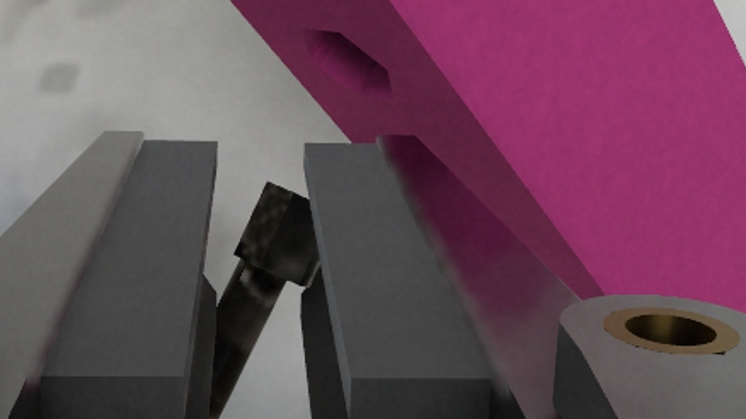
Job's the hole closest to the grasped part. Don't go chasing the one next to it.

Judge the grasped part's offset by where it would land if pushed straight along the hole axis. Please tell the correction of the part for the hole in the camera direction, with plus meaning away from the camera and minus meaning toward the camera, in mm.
+3.1 mm
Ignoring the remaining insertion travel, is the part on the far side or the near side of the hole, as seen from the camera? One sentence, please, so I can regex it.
It is on the near side.
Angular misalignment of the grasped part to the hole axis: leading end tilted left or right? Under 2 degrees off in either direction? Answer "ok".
left
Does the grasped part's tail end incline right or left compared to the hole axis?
right
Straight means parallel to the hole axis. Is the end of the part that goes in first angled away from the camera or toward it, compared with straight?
toward
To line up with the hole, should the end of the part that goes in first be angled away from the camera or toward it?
away
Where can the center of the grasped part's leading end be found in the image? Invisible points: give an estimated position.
(306, 197)
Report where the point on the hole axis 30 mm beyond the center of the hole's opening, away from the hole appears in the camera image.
(194, 284)
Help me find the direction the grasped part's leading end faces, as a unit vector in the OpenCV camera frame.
[0.43, -0.90, 0.01]
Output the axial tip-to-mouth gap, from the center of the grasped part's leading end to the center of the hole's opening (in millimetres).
16.3 mm
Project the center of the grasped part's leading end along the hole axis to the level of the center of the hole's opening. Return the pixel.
(387, 78)
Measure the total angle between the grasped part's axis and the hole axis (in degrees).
17 degrees
